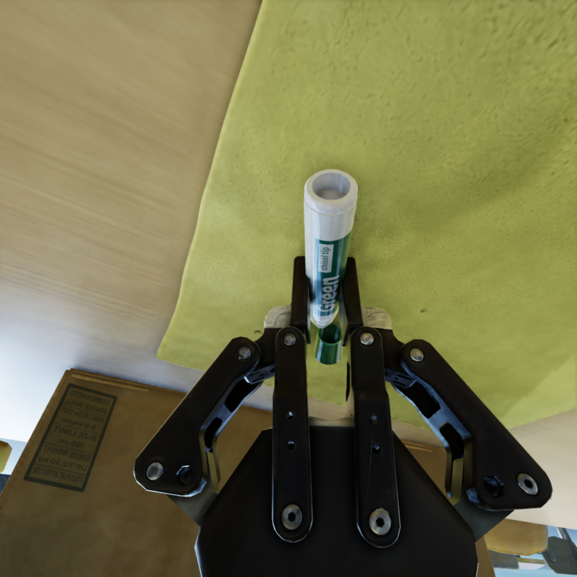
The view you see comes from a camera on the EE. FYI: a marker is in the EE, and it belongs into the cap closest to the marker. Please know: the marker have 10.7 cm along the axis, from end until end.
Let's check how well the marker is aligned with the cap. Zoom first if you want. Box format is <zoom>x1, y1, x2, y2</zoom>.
<zoom>270, 280, 380, 390</zoom>
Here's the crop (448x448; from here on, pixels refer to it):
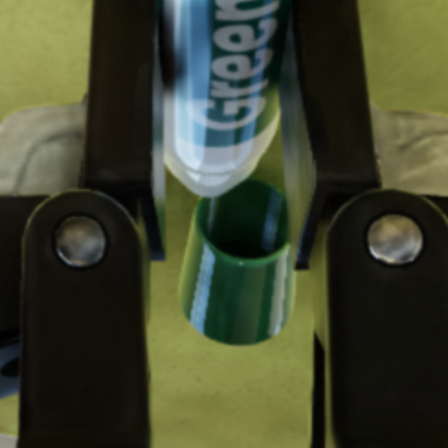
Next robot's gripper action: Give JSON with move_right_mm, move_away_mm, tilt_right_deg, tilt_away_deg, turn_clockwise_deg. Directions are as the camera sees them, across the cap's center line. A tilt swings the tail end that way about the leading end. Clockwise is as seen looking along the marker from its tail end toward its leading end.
{"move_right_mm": 6.4, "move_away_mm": -1.5, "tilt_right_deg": 0, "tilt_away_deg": 12, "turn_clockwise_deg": 0}
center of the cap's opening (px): [246, 218]
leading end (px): [208, 172]
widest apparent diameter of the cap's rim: 97 px
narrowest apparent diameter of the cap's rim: 79 px
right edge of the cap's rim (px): [294, 224]
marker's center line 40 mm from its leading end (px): [218, 39]
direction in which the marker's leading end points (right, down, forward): [0.06, 0.50, 0.86]
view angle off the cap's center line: 34°
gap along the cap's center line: 8.5 mm
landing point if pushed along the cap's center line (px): [205, 204]
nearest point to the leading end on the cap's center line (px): [250, 185]
